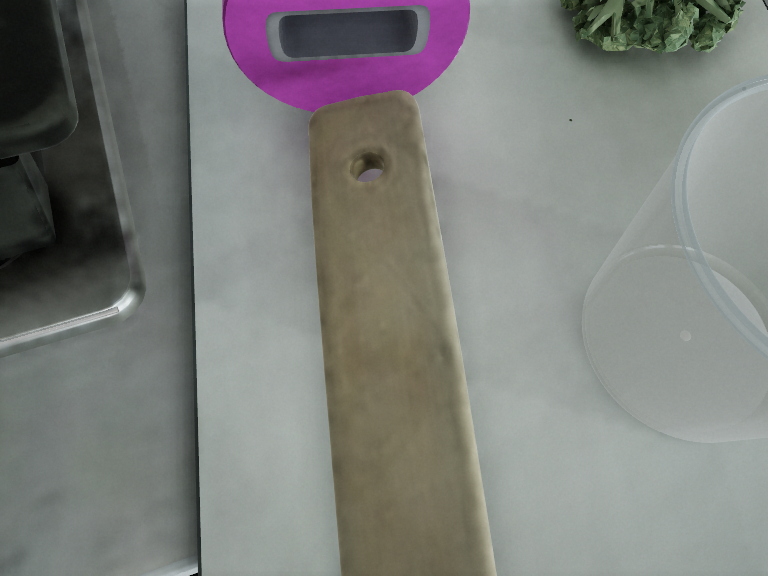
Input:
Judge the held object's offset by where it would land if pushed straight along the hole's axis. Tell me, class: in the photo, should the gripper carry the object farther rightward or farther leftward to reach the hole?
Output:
It should carry it farther leftward.
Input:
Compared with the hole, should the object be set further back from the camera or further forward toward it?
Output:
Further forward
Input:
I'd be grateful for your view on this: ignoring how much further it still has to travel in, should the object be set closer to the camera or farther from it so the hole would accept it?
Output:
closer
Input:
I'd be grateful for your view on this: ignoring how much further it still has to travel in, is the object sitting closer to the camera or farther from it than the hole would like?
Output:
farther
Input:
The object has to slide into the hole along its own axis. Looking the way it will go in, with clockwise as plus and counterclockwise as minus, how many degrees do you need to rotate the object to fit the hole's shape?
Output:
+13°
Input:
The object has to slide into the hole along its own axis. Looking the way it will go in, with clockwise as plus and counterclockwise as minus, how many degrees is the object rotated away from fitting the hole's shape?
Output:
-13°
